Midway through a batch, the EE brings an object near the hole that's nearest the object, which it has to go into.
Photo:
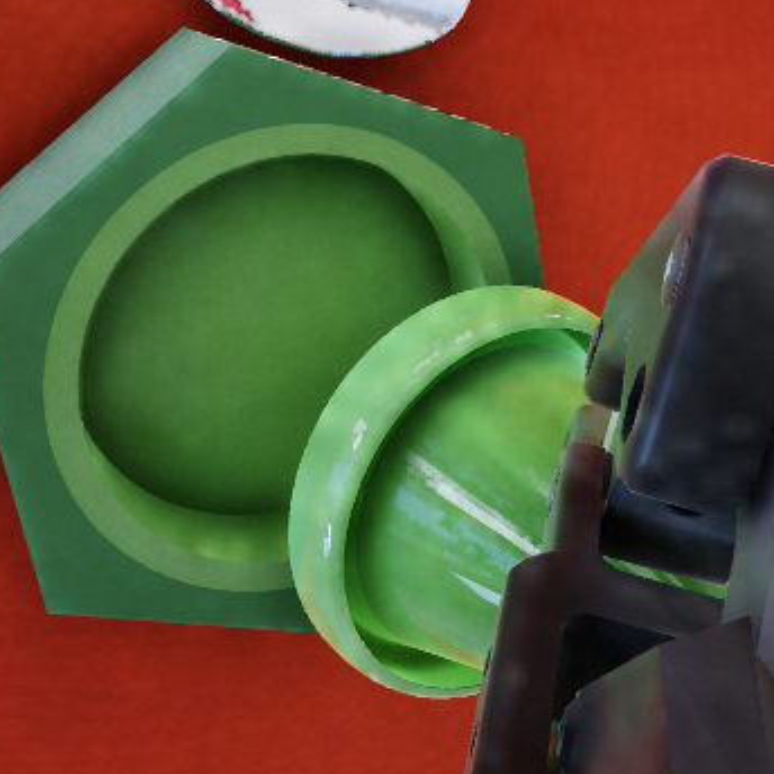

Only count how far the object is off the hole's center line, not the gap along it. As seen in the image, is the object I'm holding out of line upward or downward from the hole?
downward

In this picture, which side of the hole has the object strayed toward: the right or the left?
It has strayed toward the right.

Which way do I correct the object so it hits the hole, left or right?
left

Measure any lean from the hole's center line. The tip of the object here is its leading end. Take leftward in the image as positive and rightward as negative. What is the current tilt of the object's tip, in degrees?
9°

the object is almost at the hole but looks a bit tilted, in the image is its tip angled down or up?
its tip is angled up.

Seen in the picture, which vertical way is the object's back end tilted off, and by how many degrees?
Down, 2°
